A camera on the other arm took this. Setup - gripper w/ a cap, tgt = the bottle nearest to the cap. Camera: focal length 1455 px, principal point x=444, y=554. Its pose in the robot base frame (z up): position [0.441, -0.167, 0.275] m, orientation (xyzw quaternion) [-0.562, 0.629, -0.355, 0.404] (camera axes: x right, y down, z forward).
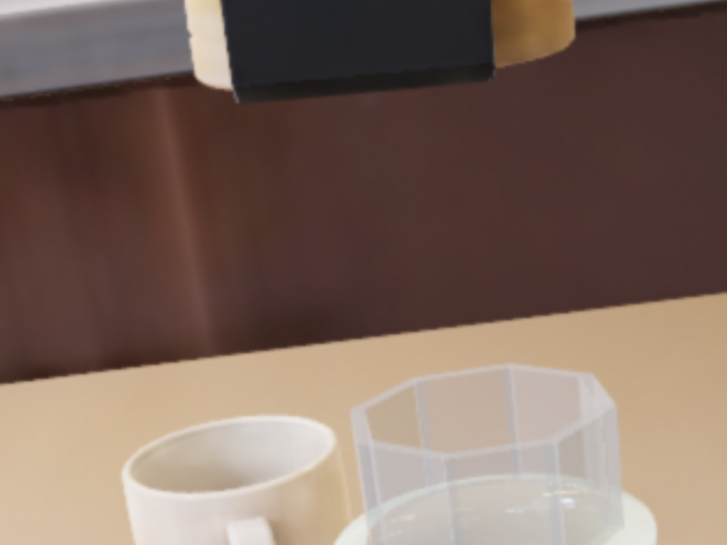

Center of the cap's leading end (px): x=385, y=60
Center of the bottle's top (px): x=480, y=407
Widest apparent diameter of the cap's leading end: 381 px
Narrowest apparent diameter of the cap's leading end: 43 px
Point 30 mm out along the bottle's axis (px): x=445, y=79
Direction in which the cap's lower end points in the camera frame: [0.09, 0.90, 0.42]
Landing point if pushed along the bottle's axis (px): x=430, y=426

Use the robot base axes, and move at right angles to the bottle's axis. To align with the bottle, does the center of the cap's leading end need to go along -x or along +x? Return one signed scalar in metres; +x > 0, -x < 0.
0.0036

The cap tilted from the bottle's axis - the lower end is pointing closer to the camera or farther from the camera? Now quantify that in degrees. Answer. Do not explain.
0°

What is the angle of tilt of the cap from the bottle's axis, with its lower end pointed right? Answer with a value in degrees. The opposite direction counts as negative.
-1

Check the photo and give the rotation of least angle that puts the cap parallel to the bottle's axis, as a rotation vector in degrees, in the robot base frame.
[-1, 0, 0]

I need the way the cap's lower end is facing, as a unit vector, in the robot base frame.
[0.00, 0.01, -1.00]

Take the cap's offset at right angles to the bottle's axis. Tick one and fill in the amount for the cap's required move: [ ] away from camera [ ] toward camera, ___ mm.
Away from camera, 3.7 mm

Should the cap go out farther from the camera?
Yes
